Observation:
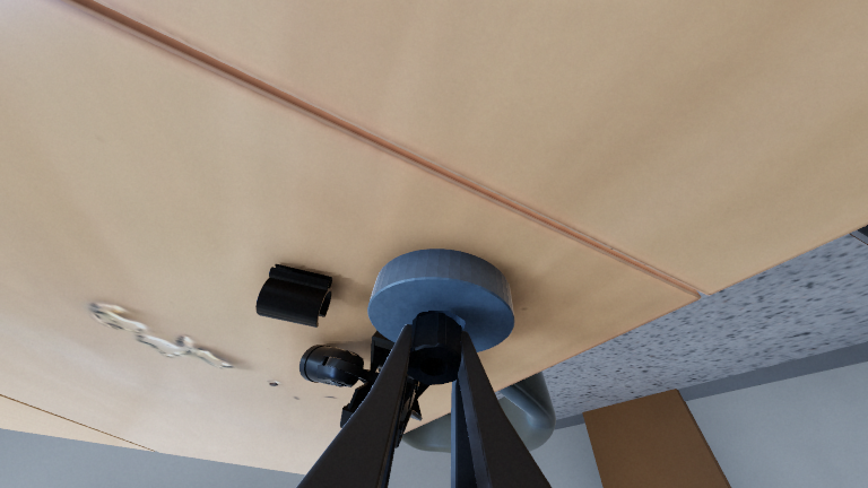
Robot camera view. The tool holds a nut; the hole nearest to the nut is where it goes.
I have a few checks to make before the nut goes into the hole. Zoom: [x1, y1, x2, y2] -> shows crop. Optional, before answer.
[360, 270, 490, 400]
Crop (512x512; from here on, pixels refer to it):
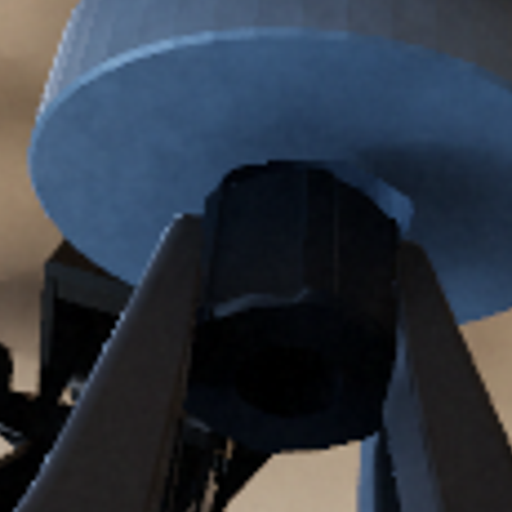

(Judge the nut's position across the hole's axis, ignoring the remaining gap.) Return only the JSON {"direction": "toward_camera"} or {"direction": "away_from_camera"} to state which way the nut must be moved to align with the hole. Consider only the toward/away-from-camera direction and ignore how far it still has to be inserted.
{"direction": "away_from_camera"}

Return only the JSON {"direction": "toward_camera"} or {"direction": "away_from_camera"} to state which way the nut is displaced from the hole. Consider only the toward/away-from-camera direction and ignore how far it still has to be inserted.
{"direction": "toward_camera"}

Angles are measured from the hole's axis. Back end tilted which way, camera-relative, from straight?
Toward the camera.

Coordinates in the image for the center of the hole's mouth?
x=311, y=214

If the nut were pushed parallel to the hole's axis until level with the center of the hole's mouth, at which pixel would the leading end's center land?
x=301, y=174

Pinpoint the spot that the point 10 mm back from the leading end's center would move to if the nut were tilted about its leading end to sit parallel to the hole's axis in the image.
x=285, y=341

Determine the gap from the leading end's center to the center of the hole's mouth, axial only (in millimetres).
7.5

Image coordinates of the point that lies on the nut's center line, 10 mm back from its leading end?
x=291, y=325

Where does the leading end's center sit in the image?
x=295, y=241

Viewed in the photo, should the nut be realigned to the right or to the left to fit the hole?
Right

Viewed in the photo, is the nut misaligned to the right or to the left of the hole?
Left

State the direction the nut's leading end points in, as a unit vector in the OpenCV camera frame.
[0.04, -0.48, 0.88]

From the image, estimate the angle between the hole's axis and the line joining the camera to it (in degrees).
61

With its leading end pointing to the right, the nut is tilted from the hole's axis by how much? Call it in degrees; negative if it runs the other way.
-2

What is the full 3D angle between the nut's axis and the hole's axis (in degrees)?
16
